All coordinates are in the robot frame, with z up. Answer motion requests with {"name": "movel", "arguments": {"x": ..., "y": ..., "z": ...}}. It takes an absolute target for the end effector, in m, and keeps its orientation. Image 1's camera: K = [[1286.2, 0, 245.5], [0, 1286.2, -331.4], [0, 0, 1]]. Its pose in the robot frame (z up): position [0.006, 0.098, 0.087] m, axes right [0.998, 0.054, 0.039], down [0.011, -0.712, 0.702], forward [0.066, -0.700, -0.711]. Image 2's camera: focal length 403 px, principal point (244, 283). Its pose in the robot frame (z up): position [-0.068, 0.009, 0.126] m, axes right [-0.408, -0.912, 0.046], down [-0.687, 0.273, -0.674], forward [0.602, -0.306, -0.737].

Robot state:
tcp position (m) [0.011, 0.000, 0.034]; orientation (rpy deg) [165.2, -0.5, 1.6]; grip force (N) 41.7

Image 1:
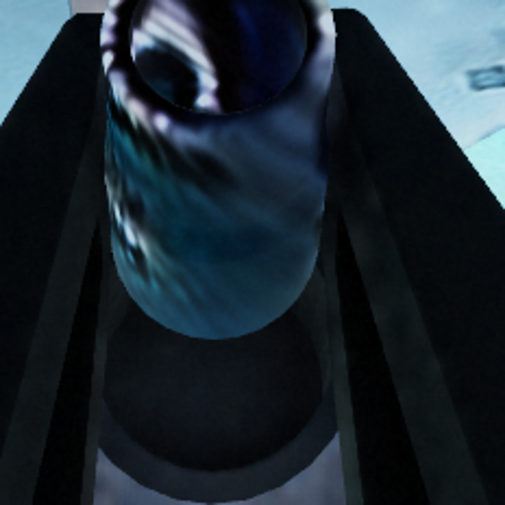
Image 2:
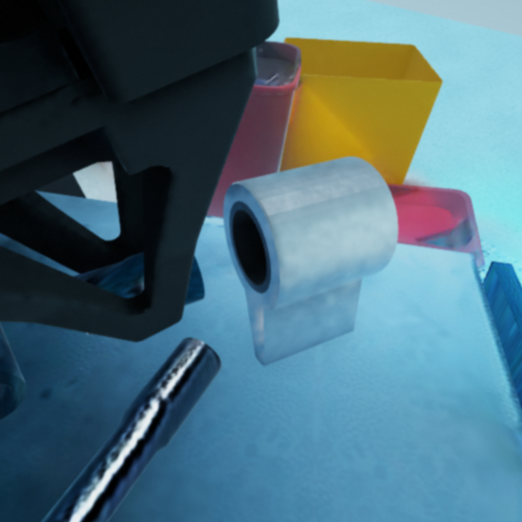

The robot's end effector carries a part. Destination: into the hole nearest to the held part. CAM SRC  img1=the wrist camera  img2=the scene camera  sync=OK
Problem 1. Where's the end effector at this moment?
[0.011, 0.000, 0.034]

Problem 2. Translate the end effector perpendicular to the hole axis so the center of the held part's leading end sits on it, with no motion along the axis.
{"name": "movel", "arguments": {"x": 0.011, "y": 0.000, "z": 0.036}}
